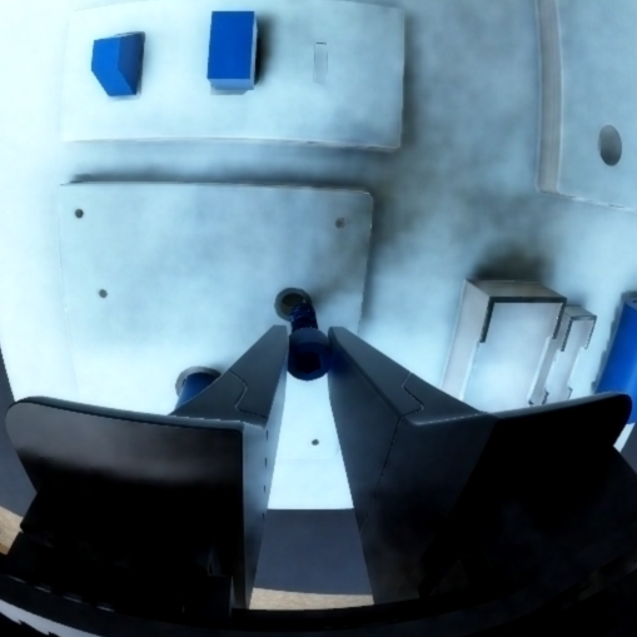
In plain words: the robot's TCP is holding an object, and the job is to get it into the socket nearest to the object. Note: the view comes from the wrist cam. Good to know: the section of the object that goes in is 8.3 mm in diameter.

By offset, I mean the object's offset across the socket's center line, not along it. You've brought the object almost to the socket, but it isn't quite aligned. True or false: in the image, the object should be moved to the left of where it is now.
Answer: True

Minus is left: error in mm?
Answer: 2.7 mm

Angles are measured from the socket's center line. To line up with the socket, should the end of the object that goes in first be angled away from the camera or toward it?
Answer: away

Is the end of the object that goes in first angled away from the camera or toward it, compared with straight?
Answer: toward

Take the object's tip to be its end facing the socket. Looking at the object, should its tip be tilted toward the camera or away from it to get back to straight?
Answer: away

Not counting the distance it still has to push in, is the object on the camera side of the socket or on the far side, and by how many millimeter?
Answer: On the far side, 1.6 mm.

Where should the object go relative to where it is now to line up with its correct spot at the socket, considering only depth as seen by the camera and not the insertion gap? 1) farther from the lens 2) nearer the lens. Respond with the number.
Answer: 2

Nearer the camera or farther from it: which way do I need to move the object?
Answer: Nearer the camera.
